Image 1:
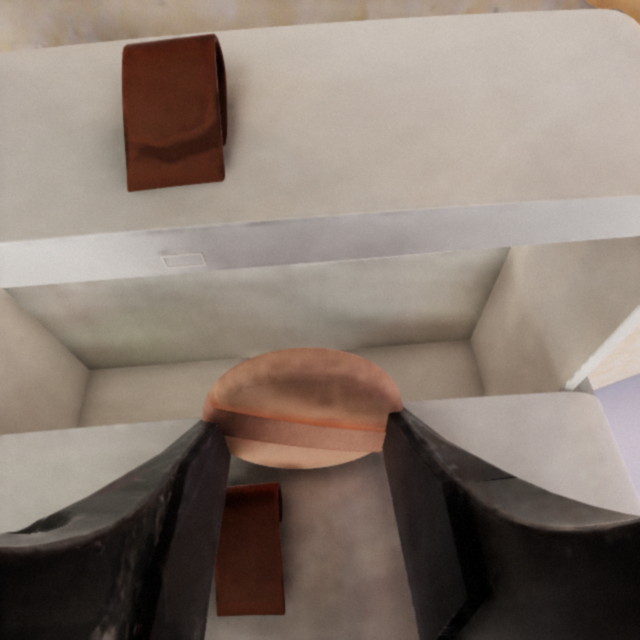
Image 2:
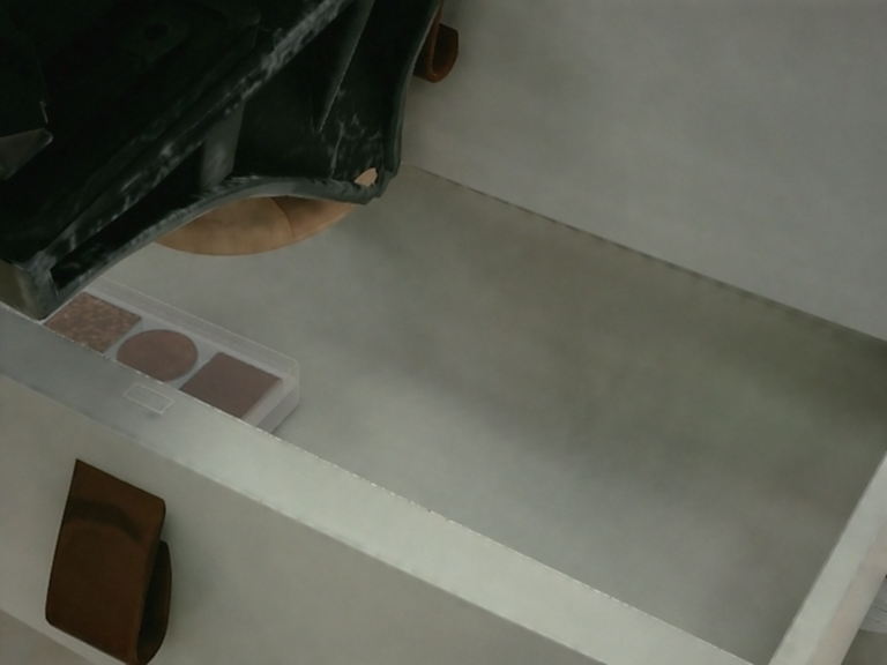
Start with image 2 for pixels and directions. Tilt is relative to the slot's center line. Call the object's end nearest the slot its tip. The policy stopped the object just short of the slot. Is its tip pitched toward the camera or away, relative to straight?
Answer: Its tip is pitched away from the camera.

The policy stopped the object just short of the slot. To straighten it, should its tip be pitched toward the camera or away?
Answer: Its tip should be pitched toward the camera.

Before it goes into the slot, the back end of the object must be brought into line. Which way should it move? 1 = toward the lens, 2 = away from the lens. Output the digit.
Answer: 2

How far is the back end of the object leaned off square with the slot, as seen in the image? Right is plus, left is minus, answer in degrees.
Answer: -5°

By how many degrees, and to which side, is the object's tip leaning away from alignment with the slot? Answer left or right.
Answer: 5 degrees, right

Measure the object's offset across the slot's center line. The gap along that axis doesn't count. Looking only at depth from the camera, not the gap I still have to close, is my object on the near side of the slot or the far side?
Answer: It's on the far side.

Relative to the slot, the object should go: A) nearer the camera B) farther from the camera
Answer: A

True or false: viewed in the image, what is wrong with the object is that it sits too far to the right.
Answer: False

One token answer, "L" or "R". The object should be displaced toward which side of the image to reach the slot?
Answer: R

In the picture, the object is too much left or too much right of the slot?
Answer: Too much left
